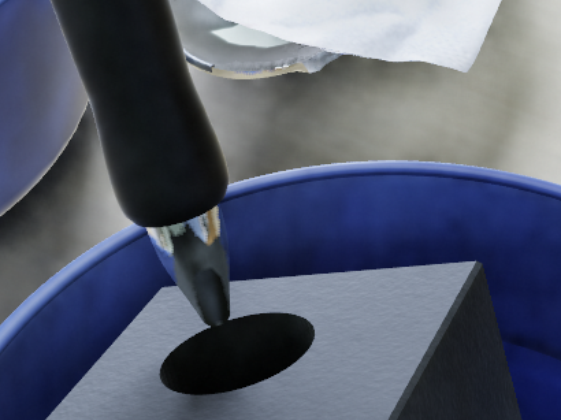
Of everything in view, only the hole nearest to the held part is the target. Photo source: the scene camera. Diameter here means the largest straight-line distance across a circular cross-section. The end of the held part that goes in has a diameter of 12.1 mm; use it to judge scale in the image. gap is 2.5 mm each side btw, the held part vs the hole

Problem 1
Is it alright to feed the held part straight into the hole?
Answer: No. Shift the held part 4.1 mm towards the camera. Then guide it straight in.
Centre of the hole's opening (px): (237, 352)
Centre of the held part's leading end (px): (218, 320)
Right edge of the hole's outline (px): (313, 327)
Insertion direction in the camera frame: [0.25, 0.91, 0.34]
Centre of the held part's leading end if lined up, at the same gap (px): (231, 333)
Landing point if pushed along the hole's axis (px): (223, 339)
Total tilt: 1.1 degrees
